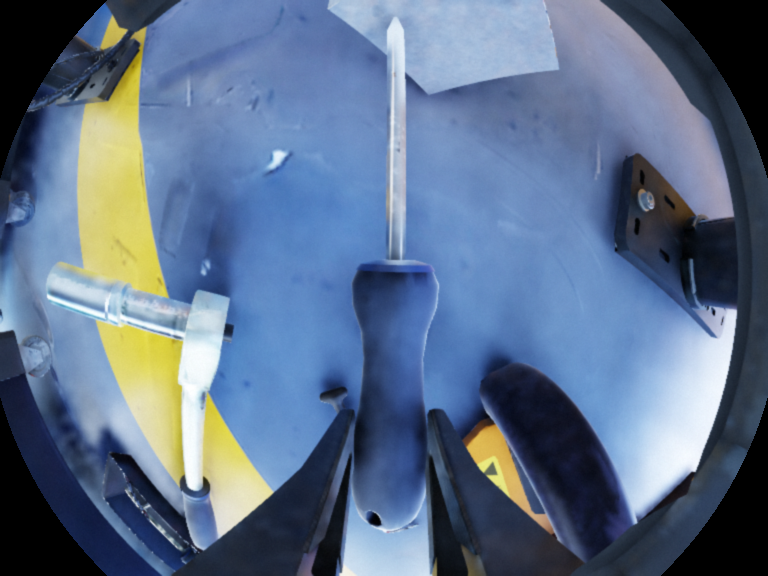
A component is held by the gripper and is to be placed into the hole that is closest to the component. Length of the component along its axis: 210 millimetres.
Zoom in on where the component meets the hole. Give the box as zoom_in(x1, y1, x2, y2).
zoom_in(350, 0, 450, 100)
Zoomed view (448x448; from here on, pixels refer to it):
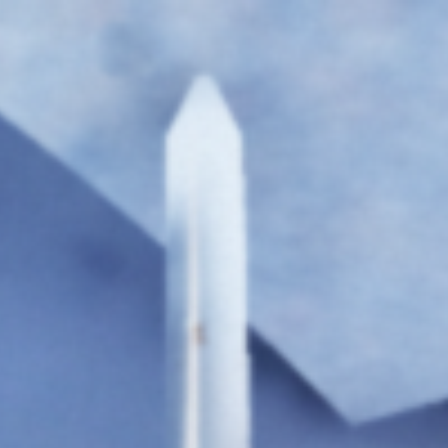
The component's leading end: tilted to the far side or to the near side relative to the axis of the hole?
near side
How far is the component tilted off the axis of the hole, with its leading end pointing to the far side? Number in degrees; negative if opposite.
-4.2
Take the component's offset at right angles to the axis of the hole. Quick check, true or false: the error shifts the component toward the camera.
False
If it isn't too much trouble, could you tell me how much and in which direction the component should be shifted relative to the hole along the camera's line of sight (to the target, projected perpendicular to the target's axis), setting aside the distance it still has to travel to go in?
3.4 mm toward the camera
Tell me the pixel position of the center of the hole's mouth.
[127, 49]
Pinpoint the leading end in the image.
[203, 80]
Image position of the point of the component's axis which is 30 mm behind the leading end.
[205, 323]
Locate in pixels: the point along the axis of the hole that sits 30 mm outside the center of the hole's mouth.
[117, 272]
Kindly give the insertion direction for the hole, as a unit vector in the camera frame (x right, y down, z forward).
[0.01, -1.00, -0.06]
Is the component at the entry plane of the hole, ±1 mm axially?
yes
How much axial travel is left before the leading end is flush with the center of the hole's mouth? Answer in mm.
0.4 mm
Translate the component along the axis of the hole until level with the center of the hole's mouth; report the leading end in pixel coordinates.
[203, 78]
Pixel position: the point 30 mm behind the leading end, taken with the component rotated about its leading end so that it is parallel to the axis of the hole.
[206, 305]
